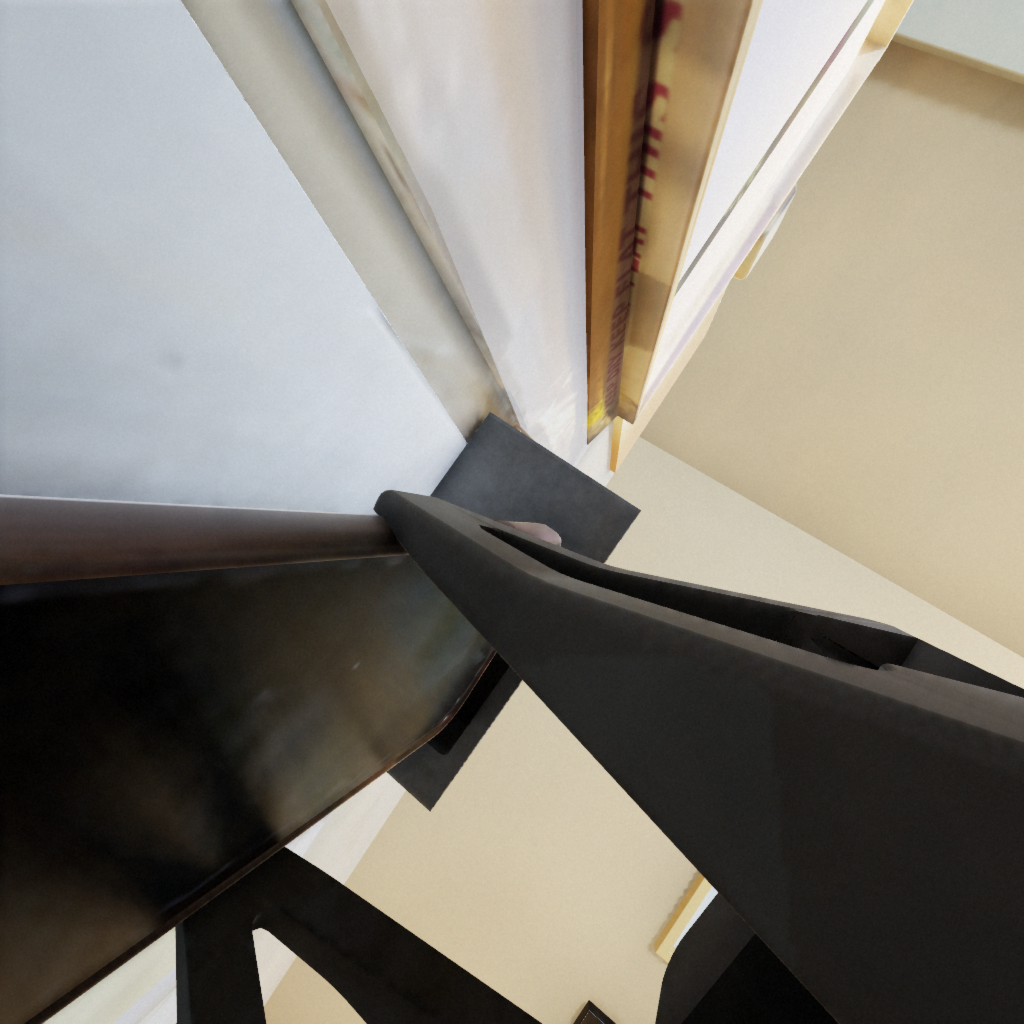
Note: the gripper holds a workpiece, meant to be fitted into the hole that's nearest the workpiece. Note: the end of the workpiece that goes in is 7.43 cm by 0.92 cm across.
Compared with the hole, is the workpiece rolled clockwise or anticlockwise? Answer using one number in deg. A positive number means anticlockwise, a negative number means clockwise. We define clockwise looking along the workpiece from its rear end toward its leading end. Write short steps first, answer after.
Across its leading end, its midline runs from (487, 618) to (508, 635)
Matched to the hole, that would run from (487, 618) to (508, 635)
So it's rolled about 0°
Answer: 0

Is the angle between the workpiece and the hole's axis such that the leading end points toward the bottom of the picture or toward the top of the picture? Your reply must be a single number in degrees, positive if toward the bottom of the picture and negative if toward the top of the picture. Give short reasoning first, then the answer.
Leading end at (498, 627)
50 mm back along its center line: (403, 669)
If it were straight, that would be at (453, 647)
The difference has a component of 24.1 px toward the bottom of the picture
At about 4.82 px/mm, that's 24.1 / 4.82 = 5.0 mm
Its rear end leans asin(5.0 / 50) = 6° that way, so its leading end points toward the top of the picture
Answer: -6

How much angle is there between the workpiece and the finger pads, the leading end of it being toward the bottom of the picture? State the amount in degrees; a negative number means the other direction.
0

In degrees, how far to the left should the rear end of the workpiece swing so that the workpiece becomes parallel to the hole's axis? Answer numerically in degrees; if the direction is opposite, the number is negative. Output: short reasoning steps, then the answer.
Leading end at (498, 627)
50 mm back along its center line: (403, 669)
If it were straight, that would be at (453, 647)
The difference has a component of 51.5 px to the left
At about 4.48 px/mm, that's 51.5 / 4.48 = 11.5 mm
Its rear end leans asin(11.5 / 50) = 13° that way, so its leading end points to the right
Answer: -13

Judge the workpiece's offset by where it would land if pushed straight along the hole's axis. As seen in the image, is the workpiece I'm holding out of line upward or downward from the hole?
upward

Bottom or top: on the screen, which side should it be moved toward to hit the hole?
bottom
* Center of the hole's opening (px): (500, 649)
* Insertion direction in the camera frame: [0.16, 0.15, 0.98]
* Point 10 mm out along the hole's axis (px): (494, 653)
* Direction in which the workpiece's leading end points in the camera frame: [0.38, 0.04, 0.92]
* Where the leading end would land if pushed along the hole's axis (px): (501, 625)
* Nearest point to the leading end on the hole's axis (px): (496, 651)
